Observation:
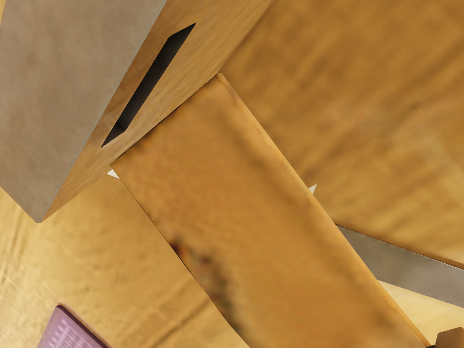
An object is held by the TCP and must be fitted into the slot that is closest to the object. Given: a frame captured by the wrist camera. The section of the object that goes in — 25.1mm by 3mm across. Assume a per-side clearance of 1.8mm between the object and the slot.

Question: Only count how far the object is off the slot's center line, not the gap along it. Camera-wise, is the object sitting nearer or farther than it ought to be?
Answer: farther

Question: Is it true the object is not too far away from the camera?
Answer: No

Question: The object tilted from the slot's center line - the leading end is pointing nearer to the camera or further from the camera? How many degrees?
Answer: 0°

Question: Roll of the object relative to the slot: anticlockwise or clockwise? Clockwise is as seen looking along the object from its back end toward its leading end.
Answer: Clockwise

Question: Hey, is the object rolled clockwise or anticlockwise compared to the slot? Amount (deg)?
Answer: 25° clockwise

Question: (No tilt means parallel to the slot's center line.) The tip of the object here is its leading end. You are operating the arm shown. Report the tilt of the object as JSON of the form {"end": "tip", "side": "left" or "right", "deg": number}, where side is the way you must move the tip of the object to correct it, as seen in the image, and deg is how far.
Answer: {"end": "tip", "side": "left", "deg": 6}

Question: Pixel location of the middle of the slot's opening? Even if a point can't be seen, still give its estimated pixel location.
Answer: (143, 91)

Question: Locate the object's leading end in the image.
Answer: (162, 119)

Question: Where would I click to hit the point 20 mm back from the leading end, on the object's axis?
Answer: (238, 215)

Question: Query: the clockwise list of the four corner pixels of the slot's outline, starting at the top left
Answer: (169, 36), (197, 21), (125, 131), (99, 148)

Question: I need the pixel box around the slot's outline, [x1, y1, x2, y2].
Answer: [99, 21, 197, 148]

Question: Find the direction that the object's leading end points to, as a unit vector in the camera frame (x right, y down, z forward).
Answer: [-0.62, -0.78, -0.03]

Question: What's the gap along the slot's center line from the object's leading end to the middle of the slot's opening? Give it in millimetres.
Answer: 4.5 mm

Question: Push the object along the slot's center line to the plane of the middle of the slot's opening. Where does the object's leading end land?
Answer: (142, 99)
